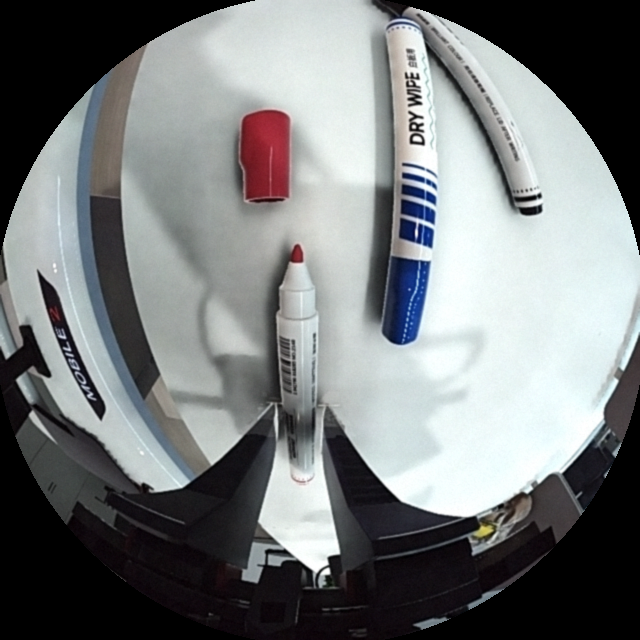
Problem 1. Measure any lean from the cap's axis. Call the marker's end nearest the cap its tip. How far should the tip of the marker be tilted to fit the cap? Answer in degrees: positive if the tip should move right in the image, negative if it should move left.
-2°

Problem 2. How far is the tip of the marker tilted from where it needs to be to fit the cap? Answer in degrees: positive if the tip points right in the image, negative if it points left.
+2°

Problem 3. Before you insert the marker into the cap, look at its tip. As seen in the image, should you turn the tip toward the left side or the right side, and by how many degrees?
The left side, 2 degrees

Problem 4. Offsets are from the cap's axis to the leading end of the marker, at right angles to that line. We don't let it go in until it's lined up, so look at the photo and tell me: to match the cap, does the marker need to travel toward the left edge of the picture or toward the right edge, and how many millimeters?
Toward the left edge, 10 mm

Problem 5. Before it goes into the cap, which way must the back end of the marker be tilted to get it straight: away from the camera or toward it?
The back end must be tilted 2° away from the camera.
